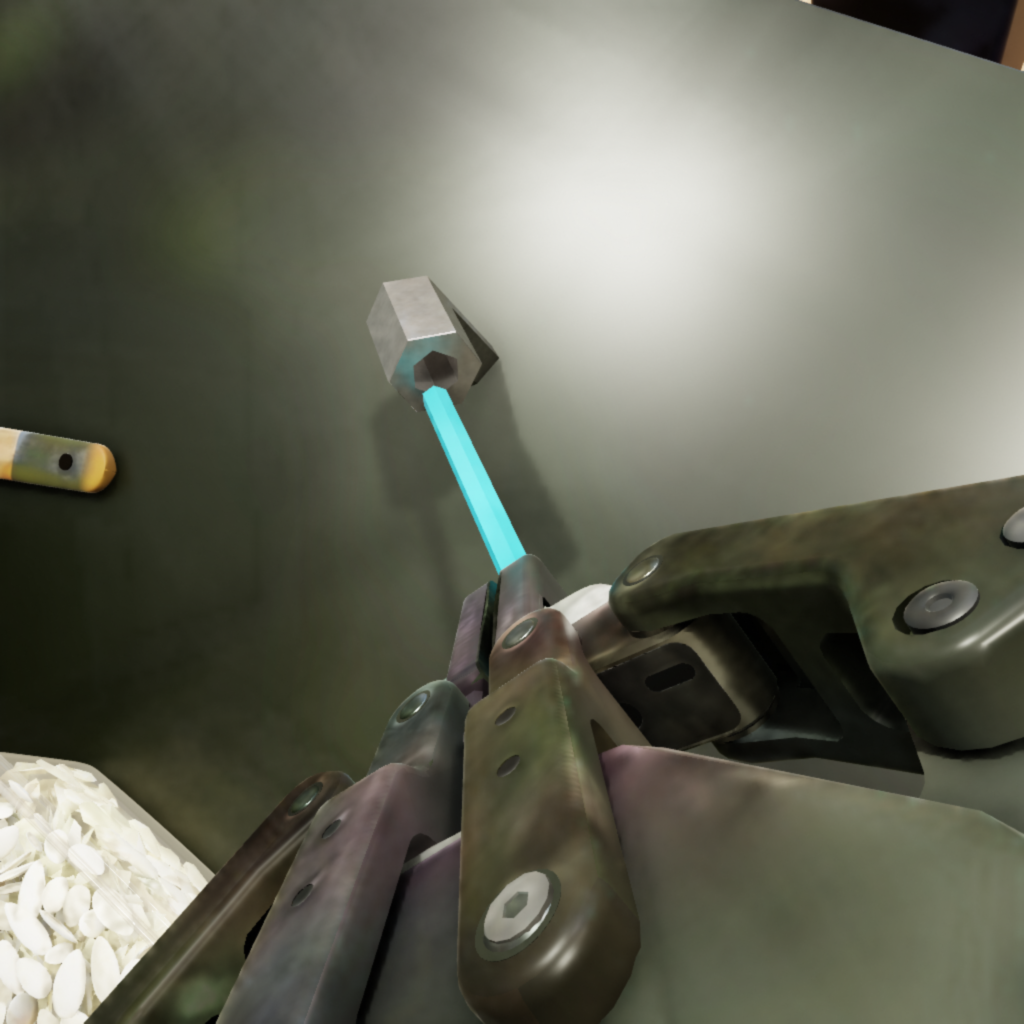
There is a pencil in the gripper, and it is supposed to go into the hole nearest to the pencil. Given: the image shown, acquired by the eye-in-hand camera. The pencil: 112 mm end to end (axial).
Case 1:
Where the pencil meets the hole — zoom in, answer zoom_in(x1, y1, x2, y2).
zoom_in(370, 320, 540, 490)
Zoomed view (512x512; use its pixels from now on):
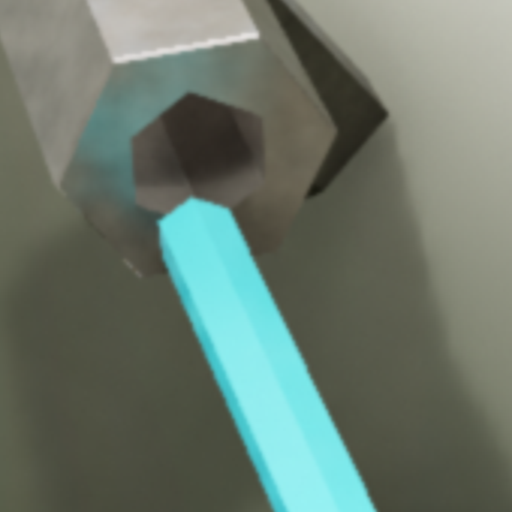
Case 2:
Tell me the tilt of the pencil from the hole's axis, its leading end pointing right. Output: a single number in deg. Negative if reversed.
0
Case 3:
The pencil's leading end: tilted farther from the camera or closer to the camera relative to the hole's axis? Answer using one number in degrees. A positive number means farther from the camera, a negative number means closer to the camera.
1
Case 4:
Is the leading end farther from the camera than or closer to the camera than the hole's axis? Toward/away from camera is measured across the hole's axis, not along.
Farther
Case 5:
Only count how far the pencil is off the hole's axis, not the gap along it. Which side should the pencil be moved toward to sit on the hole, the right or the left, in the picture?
right
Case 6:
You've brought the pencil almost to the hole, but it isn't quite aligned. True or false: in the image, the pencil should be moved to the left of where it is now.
False
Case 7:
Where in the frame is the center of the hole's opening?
(198, 160)
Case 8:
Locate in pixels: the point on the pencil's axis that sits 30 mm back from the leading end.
(277, 424)
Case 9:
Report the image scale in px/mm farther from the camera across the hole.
9.8
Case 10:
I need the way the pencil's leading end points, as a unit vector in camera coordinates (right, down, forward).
[-0.28, -0.61, 0.74]
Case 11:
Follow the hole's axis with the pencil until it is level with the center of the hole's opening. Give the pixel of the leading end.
(187, 213)
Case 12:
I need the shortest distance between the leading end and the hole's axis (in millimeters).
5.3 mm
